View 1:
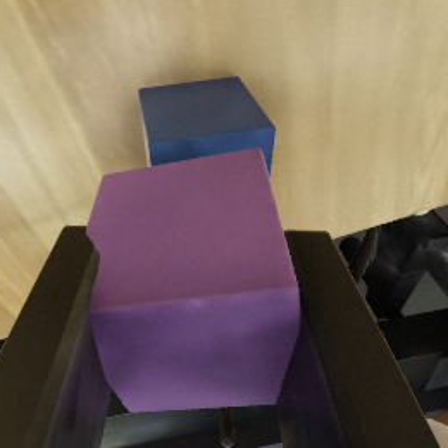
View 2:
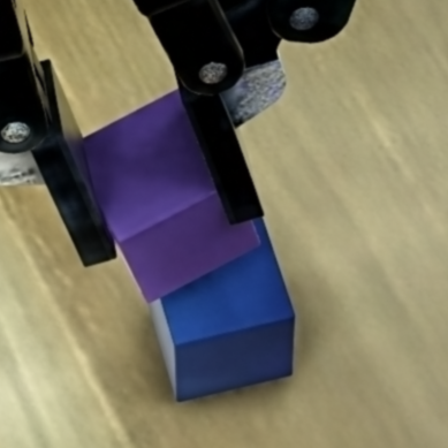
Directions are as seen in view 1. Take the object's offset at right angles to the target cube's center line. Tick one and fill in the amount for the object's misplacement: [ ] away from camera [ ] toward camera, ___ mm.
Toward camera, 7 mm
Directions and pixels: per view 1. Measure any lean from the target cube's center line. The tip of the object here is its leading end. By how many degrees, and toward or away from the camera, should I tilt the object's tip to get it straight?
4 degrees, toward the camera.
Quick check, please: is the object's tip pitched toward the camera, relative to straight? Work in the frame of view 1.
No
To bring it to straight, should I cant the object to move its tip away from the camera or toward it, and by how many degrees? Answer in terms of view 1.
Tip toward the camera, 4°
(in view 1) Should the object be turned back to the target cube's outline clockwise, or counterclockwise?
clockwise
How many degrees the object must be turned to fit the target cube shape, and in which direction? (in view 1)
10° clockwise
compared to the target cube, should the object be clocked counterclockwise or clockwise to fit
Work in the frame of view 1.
clockwise
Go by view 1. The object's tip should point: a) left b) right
a
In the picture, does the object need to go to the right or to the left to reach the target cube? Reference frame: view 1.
It needs to go to the right.
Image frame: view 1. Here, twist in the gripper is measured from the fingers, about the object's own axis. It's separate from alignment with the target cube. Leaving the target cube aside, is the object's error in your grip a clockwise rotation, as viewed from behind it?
No
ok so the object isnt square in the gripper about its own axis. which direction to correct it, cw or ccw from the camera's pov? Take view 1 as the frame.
cw
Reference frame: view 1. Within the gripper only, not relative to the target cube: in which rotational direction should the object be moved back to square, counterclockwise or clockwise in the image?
Clockwise
